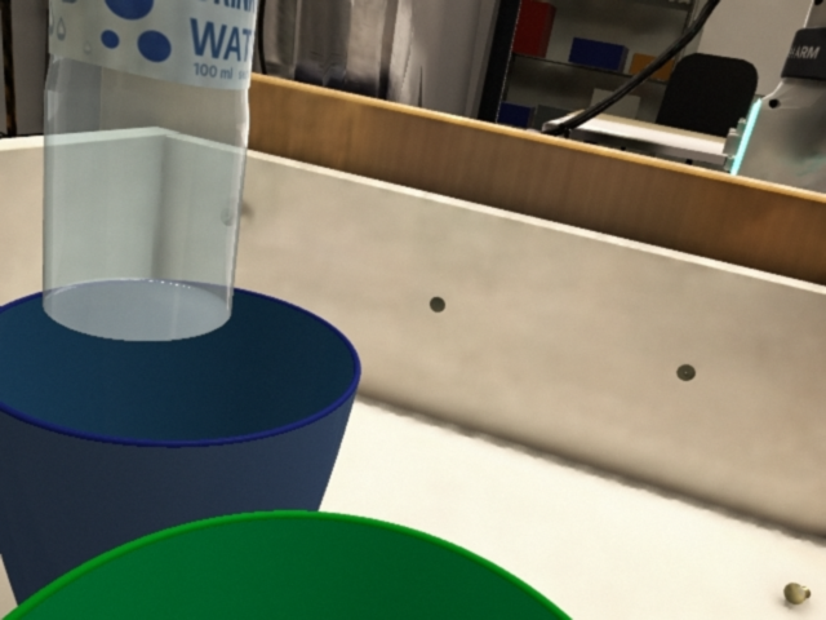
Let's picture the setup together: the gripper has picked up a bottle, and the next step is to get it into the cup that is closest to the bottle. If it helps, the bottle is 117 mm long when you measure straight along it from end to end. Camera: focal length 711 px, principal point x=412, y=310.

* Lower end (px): x=140, y=310
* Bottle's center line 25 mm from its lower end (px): x=146, y=196
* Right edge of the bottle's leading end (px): x=230, y=315
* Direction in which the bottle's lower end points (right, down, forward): [-0.17, 0.93, 0.32]
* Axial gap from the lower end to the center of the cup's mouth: 3.1 mm
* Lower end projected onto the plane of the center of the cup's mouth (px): x=140, y=323
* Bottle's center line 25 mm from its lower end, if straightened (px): x=146, y=197

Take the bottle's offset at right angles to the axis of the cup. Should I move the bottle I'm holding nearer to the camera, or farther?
I should move it nearer.

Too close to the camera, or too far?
Too far.

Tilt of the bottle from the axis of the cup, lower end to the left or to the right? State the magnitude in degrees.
0 deg

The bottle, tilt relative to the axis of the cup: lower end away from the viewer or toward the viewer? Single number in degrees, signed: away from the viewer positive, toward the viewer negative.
-1

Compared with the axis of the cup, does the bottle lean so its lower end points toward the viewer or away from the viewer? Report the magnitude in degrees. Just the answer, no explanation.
1 deg toward
